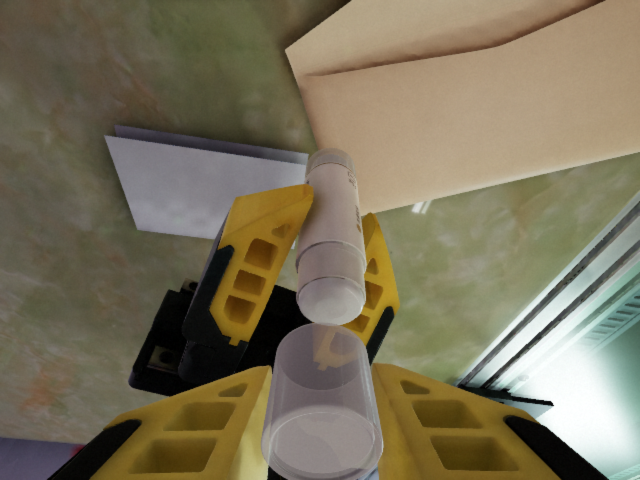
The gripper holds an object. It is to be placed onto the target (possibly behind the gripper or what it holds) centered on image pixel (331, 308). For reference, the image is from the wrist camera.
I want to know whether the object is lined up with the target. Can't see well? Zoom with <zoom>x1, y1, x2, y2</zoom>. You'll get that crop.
<zoom>210, 230, 460, 480</zoom>
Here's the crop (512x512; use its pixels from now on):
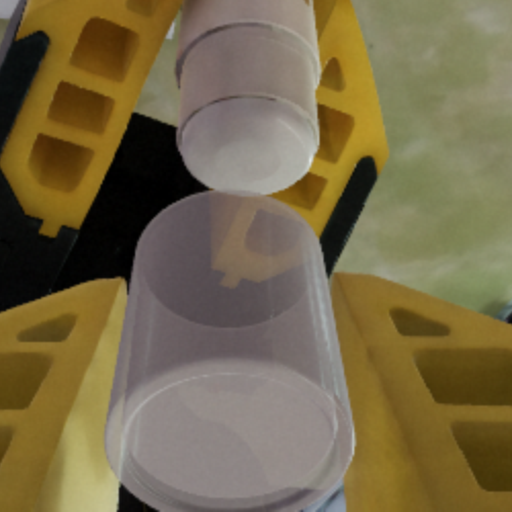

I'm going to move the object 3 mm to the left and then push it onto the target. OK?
Not yet. That move goes the wrong way. Swing the object's rear end 15° further from the camera, pivoting on its leading end. Move the object 3 mm to the right. Then push it straight on.
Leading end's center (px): (228, 263)
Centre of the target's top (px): (249, 161)
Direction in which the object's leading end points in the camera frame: [0.00, -0.42, 0.91]
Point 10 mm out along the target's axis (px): (250, 217)
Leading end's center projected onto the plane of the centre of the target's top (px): (228, 164)
